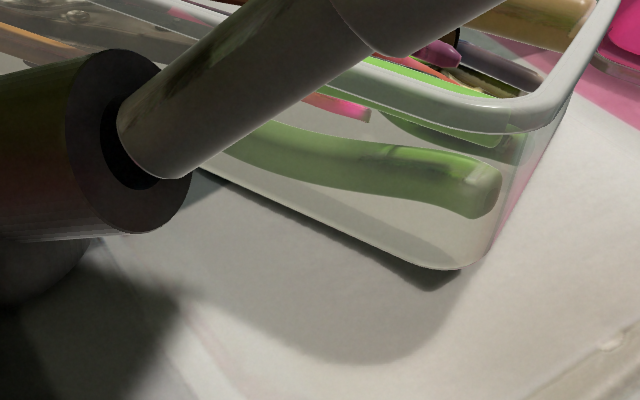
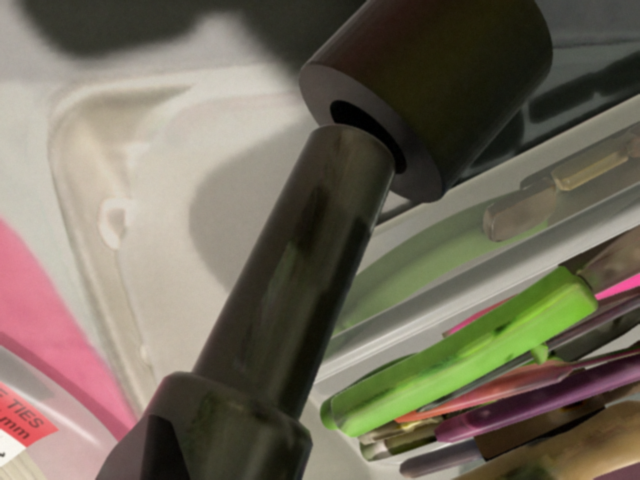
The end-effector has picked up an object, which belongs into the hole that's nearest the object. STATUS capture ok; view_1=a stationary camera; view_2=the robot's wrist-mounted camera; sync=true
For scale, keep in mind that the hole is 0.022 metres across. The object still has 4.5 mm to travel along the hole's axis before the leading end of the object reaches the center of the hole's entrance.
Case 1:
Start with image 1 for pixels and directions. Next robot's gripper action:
Swing the object's tail end 22 deg toward the bottom of the picture, pivoting on its leading end. Then guide it straight in.

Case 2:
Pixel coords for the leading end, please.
[152, 140]

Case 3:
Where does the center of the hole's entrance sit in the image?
[136, 141]

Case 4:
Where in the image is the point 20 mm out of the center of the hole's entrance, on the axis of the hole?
[207, 130]

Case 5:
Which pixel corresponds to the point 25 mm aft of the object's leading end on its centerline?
[231, 82]

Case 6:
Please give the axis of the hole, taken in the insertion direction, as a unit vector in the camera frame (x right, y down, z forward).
[-0.88, 0.08, 0.48]

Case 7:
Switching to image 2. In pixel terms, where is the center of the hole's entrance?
[367, 138]

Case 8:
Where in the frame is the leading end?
[353, 152]

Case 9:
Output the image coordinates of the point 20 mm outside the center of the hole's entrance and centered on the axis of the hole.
[306, 203]

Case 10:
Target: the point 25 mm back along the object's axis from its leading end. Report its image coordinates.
[309, 250]

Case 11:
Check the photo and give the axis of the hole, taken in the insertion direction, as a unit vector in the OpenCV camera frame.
[0.66, -0.73, 0.17]

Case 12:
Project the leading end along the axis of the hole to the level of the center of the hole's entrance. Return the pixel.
[366, 138]

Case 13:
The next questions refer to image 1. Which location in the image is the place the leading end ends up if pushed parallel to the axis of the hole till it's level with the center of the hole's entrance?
[136, 142]
